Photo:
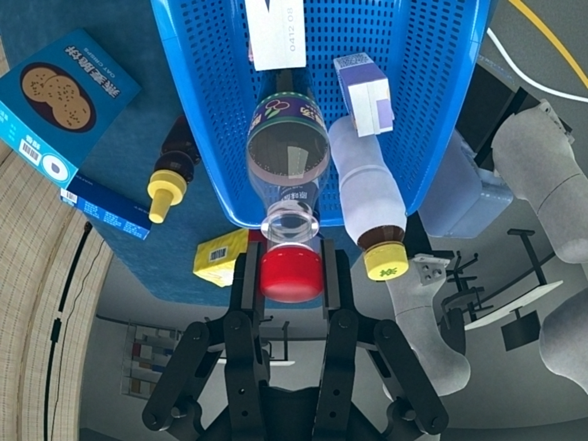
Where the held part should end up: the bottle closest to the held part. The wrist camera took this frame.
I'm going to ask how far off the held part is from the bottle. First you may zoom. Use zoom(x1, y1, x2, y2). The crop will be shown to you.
zoom(230, 210, 330, 310)
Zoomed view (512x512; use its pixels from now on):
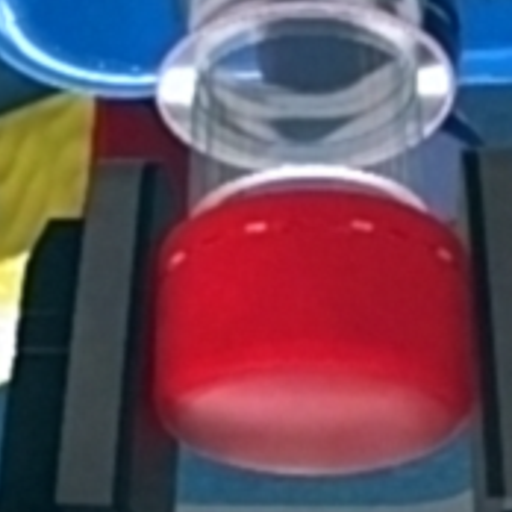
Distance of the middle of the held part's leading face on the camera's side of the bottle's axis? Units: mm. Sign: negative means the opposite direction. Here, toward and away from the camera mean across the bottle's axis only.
3
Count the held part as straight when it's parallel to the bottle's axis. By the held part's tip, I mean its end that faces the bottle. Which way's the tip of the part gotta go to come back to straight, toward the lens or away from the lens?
Toward
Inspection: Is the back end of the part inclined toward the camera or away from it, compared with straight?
The back end is inclined 1.9° toward the camera.
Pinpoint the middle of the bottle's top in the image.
[309, 229]
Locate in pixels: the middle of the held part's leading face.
[313, 268]
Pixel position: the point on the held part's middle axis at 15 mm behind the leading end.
[313, 407]
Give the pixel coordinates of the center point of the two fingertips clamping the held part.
[315, 250]
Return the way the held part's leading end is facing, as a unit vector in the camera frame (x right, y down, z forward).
[-0.01, -0.79, 0.62]
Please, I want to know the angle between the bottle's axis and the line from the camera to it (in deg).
61.6°
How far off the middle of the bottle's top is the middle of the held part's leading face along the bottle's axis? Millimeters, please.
6 mm
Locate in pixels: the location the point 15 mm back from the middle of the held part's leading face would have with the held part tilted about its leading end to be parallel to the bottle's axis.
[317, 409]
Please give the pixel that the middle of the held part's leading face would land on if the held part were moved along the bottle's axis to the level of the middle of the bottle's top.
[311, 214]
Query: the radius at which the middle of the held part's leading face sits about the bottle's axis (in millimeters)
3 mm
